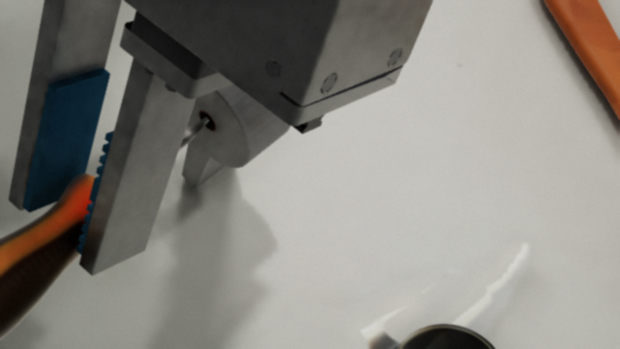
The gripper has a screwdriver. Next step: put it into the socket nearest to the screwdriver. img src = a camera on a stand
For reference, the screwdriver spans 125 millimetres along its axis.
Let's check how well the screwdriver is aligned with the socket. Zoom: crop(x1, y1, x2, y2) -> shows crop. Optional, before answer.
crop(150, 60, 250, 160)
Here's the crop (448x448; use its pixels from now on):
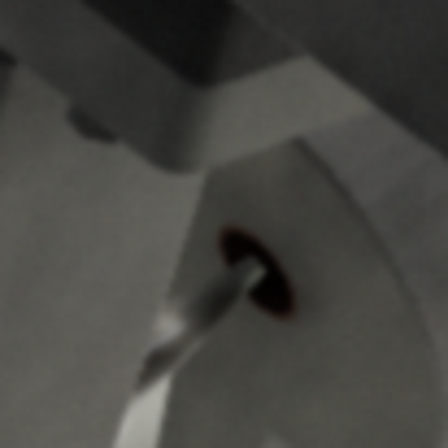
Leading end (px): (255, 265)
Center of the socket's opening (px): (257, 273)
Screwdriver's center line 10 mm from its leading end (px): (157, 344)

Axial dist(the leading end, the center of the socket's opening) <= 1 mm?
Yes
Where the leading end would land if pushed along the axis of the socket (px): (261, 261)

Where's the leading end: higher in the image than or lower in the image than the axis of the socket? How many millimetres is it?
0 mm

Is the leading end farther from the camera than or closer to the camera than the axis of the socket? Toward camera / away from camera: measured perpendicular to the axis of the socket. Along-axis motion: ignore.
Closer
